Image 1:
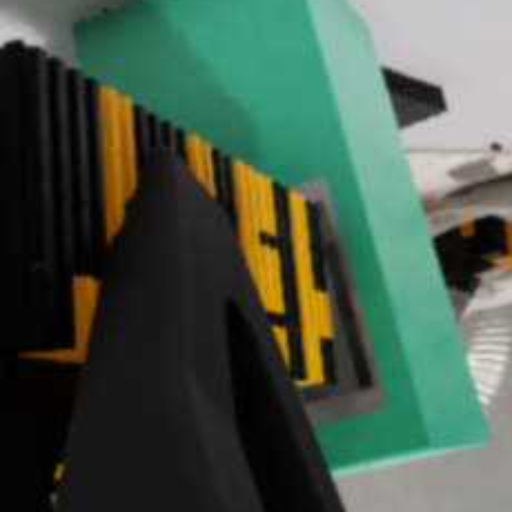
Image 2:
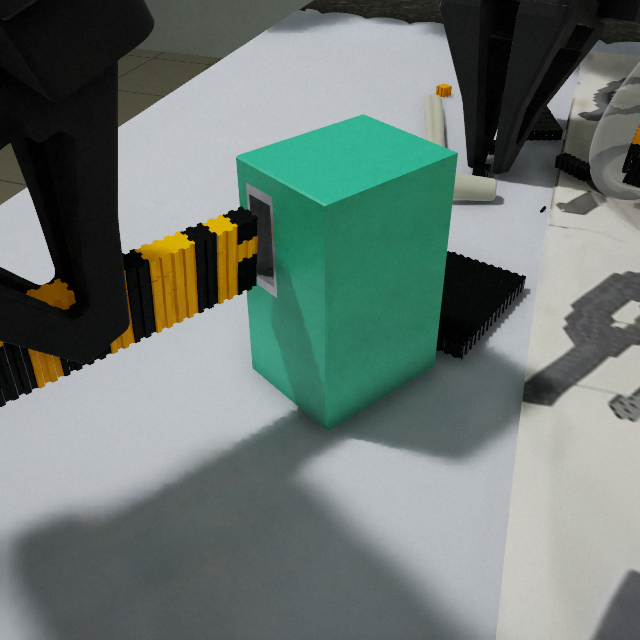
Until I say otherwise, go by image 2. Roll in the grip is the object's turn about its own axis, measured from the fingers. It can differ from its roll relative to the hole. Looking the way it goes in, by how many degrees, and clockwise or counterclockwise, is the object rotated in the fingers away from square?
It's rotated 8° clockwise away from square.
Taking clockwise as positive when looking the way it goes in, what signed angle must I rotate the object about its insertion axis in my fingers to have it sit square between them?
-8°
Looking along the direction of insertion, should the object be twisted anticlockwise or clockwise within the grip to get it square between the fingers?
anticlockwise
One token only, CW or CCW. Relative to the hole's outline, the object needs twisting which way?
CCW
